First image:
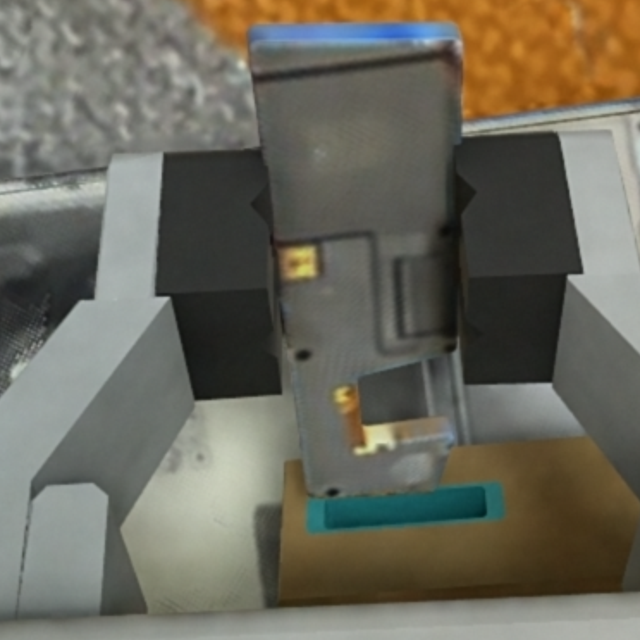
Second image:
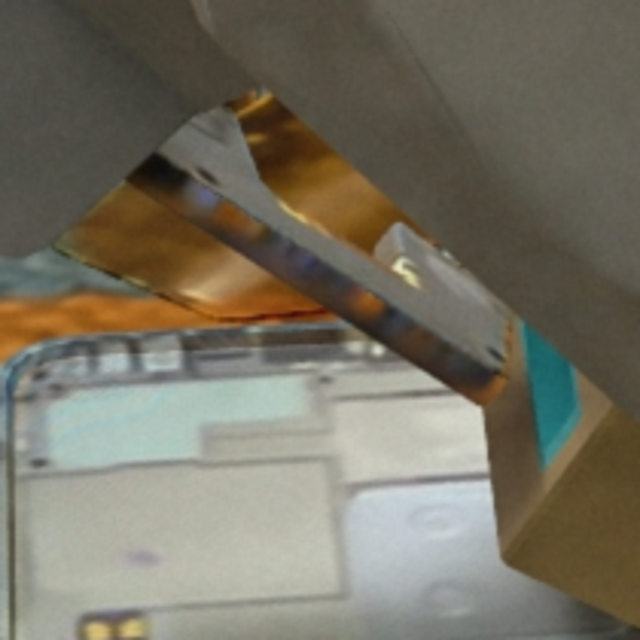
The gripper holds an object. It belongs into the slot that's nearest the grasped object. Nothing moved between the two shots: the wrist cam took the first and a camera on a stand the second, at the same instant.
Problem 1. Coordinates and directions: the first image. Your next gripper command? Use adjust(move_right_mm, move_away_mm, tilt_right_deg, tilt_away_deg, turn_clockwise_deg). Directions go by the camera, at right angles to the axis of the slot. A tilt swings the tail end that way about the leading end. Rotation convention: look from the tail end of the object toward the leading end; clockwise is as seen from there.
adjust(3.0, -0.4, -5, 6, 7)

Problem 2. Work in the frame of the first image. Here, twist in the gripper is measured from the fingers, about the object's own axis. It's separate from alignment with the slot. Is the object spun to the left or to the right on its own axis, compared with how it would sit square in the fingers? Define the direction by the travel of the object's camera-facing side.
right
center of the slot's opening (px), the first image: (404, 507)
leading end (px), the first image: (375, 489)
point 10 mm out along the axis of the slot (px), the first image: (395, 449)
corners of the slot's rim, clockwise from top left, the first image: (324, 498), (484, 485), (487, 517), (323, 529)
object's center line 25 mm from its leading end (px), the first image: (371, 346)
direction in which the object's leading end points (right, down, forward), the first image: [0.04, 0.77, 0.63]
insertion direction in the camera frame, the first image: [0.14, 0.82, 0.56]
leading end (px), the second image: (509, 362)
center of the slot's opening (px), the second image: (548, 358)
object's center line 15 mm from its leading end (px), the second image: (334, 246)
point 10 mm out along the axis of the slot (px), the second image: (427, 298)
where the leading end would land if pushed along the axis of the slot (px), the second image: (551, 382)
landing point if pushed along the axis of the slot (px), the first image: (378, 509)
